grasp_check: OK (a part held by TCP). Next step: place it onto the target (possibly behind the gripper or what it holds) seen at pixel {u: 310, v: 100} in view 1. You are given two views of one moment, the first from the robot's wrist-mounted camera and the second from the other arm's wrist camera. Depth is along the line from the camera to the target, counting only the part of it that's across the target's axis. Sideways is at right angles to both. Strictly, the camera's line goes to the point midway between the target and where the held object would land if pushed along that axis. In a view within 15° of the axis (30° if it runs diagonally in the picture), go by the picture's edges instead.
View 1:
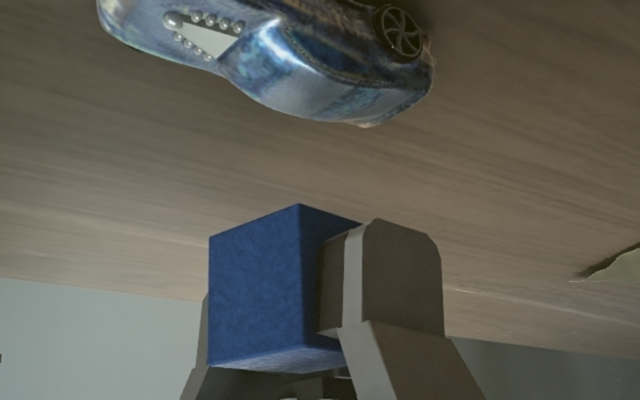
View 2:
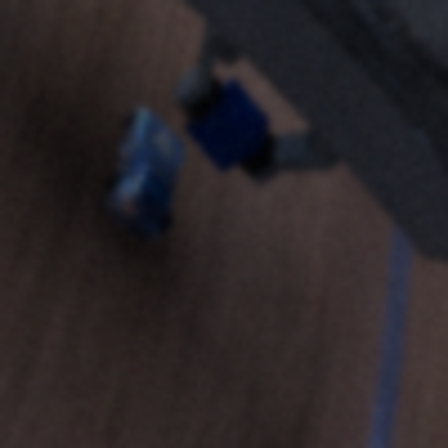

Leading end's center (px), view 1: (298, 233)
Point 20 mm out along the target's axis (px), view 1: (312, 185)
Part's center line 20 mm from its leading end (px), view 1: (301, 335)
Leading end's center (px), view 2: (210, 137)
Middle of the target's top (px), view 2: (162, 173)
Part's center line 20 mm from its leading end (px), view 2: (238, 117)
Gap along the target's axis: 32.0 mm
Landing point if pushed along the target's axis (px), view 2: (166, 168)
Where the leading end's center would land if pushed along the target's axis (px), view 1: (295, 90)

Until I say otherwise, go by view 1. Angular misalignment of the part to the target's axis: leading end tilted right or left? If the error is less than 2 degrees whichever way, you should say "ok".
ok

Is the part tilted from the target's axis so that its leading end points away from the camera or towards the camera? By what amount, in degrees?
Towards, 0.7 degrees

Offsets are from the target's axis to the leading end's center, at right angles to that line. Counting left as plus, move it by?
-3.2 mm

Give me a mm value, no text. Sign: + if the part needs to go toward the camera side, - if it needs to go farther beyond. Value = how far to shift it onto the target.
-4.5

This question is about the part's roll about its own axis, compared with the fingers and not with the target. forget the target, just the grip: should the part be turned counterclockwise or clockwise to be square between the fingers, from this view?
counterclockwise

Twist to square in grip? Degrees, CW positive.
-9.5°

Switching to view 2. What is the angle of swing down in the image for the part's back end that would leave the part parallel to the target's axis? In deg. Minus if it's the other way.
-0.4
